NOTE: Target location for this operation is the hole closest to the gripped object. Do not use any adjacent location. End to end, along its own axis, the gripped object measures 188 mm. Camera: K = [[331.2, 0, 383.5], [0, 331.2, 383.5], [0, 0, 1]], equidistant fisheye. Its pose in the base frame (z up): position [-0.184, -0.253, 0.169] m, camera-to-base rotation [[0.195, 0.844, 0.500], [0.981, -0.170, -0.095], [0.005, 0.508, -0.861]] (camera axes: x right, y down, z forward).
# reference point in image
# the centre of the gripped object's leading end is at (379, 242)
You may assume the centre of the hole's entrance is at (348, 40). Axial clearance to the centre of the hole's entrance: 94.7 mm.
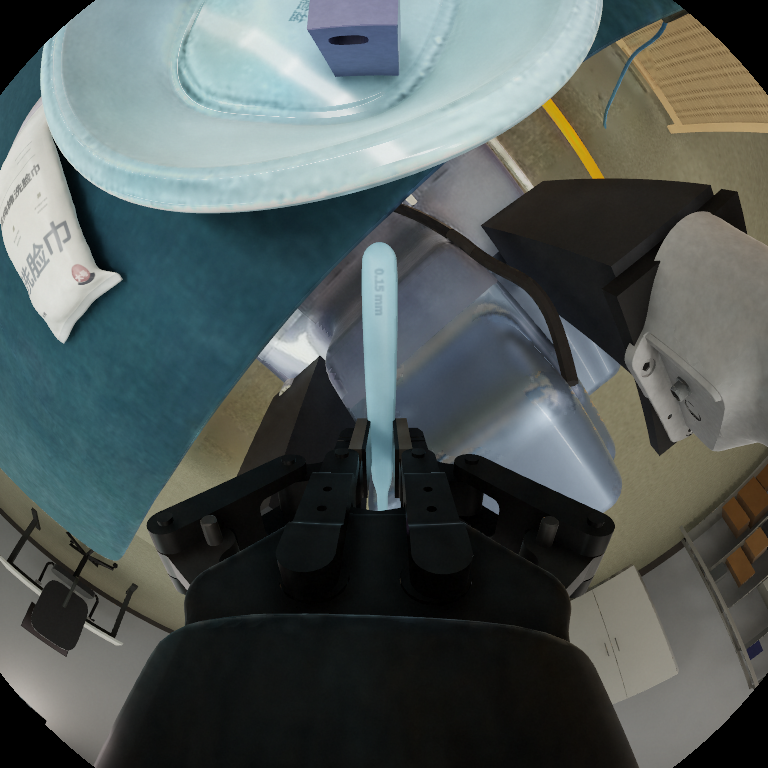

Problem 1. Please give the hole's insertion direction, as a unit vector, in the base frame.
[-0.97, 0.23, 0.00]
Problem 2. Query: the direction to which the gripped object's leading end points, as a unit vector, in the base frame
[-0.95, 0.21, -0.25]
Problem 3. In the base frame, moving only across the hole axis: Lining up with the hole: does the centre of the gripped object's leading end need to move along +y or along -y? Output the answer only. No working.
-y
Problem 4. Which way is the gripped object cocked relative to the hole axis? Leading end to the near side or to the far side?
far side
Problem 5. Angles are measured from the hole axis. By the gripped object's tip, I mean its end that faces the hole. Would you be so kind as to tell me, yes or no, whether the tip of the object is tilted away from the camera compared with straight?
Yes
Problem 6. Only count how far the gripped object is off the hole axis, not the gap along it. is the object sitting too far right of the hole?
yes
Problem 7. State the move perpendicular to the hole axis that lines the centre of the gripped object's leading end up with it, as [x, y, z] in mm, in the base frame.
[-3.6, -15.5, 0.5]
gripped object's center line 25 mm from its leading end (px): (378, 299)
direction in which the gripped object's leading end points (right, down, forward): [0.02, -0.96, -0.28]
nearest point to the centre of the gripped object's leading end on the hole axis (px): (342, 241)
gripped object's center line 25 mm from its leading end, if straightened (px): (378, 297)
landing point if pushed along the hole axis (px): (386, 40)
